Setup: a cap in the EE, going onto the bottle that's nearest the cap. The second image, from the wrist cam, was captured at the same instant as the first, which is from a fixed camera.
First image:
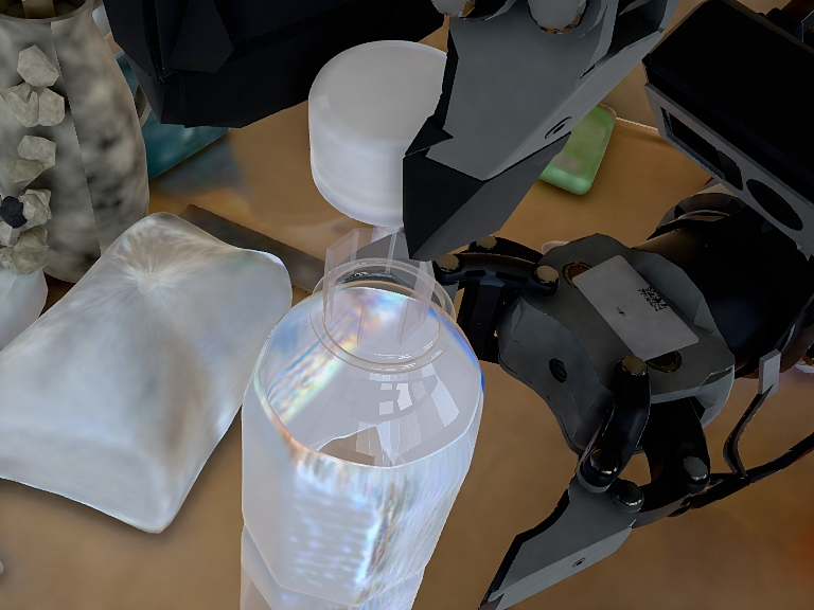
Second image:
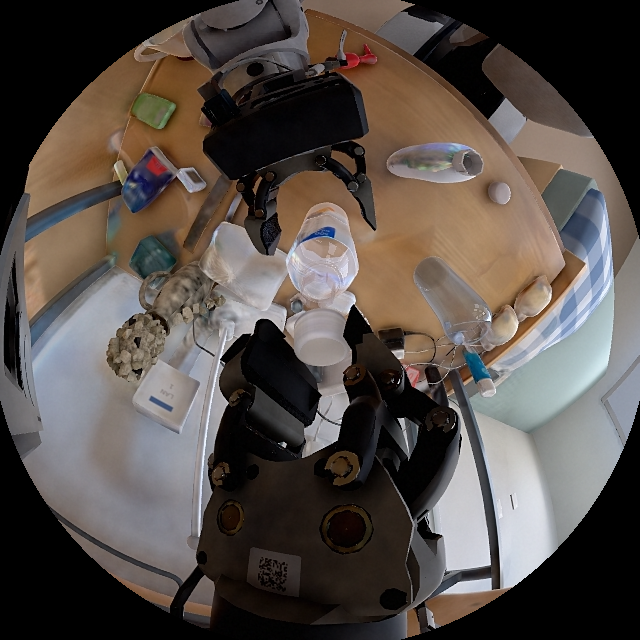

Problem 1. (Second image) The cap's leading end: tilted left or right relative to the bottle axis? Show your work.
Leading end at (320, 327)
10 mm back along its center line: (321, 341)
If it were straight, that would be at (319, 339)
The difference has a component of 2.0 px right
At about 1.89 px/mm, that's 2.0 / 1.89 = 1.1 mm
Its tail end leans asin(1.1 / 10) = 6° that way, so its leading end points left
Answer: left
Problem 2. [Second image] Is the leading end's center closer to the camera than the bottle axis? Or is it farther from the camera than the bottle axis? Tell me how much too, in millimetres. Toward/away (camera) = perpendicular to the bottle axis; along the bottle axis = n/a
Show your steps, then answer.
The second image: leading end at (320, 327), bottle at (317, 295)
The first image: leading end at (393, 165), bottle at (380, 264)
Let g be the gap along the axis, d the offset away from the second image's camera, and s the offset to the right in the second image
s ≈ 3.9 mm
In the second image it looks 17.6 mm out along the axis: 0.52 g + 0.85 d - 0.02 s = 17.6
In the first image it looks 18.3 mm out along the axis: 0.7 g - 0.22 d - 0.68 s = 18.3
Solving: g = 30.6 mm, d = 2.1 mm
Answer: farther, 2.1 mm
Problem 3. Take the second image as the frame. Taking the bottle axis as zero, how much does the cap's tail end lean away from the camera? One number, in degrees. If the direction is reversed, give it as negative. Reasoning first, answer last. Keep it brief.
Leading end at (320, 327)
10 mm back along its center line: (321, 341)
If it were straight, that would be at (319, 339)
The difference has a component of 1.9 px farther from the camera
At about 1.39 px/mm, that's 1.9 / 1.39 = 1.4 mm
Its tail end leans asin(1.4 / 10) = 8° that way, so its leading end points closer to the camera
Answer: 8
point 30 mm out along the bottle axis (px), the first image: (399, 153)
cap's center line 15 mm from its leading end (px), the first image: (395, 102)
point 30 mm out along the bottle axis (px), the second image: (314, 323)
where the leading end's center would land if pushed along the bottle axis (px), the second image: (322, 298)
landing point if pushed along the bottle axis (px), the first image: (374, 278)
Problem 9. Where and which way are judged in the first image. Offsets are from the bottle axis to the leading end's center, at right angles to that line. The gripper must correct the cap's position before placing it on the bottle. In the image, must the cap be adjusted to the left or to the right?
To the right
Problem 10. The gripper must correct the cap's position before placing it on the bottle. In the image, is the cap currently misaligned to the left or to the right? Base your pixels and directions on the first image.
To the left
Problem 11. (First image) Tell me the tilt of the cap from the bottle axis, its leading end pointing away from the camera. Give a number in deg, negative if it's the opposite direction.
8
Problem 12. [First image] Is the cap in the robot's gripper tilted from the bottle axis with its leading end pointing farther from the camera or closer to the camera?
farther
